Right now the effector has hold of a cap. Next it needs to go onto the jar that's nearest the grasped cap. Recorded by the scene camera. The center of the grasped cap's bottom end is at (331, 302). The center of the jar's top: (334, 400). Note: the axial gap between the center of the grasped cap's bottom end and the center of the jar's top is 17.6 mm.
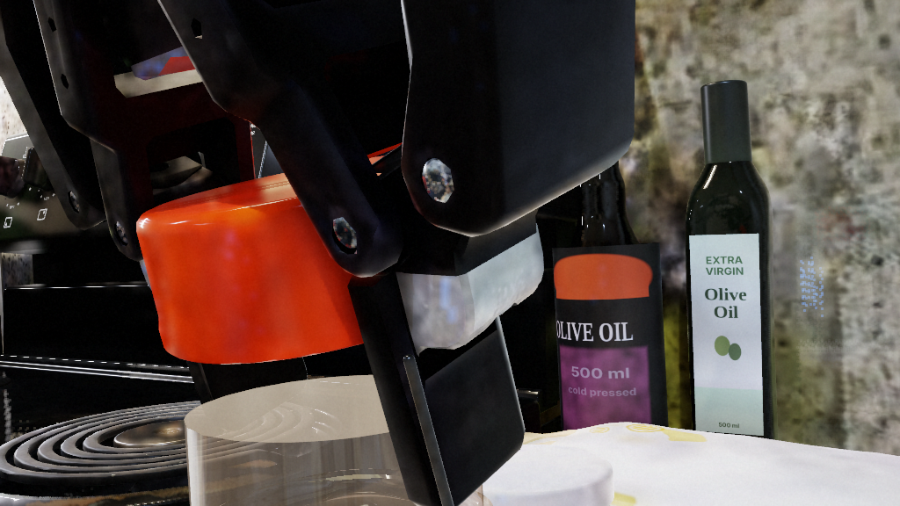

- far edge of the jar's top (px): (333, 376)
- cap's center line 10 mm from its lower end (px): (319, 247)
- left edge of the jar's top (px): (184, 413)
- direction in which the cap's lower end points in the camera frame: [0.18, 0.96, 0.22]
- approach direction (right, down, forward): [0.05, 1.00, 0.01]
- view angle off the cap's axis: 76°
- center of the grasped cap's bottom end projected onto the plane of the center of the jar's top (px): (336, 401)
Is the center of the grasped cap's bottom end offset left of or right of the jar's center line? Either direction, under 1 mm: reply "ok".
ok
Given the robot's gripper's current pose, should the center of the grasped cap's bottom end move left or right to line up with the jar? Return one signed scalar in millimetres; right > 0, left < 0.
-0.4
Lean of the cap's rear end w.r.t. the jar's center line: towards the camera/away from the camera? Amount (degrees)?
11° towards
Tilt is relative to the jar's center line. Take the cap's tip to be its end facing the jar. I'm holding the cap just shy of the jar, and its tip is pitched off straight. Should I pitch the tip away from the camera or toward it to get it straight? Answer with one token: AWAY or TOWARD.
TOWARD
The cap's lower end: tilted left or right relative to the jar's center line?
right
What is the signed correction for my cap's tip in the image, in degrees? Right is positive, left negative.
-9°
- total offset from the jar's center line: 0.7 mm
